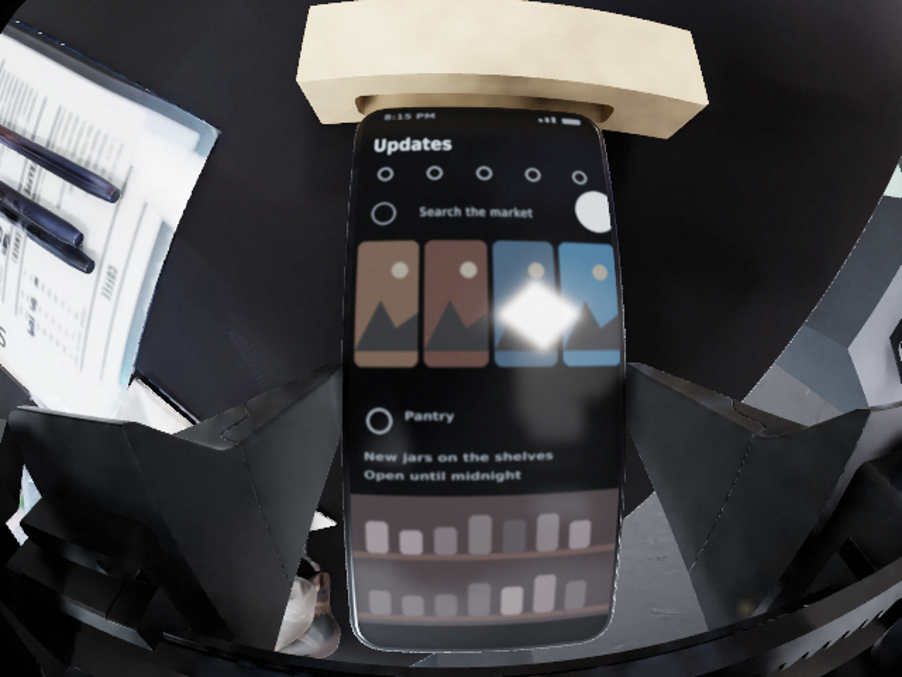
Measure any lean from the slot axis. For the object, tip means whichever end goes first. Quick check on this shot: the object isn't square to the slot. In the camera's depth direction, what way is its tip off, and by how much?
Away from the camera, 7°

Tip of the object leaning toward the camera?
No

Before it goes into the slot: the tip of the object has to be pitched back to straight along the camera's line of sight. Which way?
Toward the lens

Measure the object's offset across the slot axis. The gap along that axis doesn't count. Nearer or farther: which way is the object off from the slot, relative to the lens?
Farther

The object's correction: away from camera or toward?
Toward the camera.

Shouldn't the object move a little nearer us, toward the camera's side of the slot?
Yes

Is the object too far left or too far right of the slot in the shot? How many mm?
Left, 1.9 mm

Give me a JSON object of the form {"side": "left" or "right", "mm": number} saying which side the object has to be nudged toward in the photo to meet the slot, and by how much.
{"side": "right", "mm": 1.9}
